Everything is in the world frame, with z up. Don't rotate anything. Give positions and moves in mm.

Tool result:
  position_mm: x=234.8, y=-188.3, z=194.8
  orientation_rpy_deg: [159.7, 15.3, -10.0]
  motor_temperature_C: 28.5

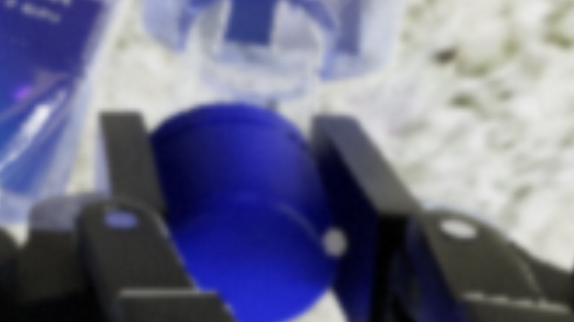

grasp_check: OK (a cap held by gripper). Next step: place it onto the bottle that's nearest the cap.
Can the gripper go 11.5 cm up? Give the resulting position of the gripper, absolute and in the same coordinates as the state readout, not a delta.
x=234.8, y=-188.3, z=309.8

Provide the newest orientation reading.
[159.7, 15.3, -10.0]
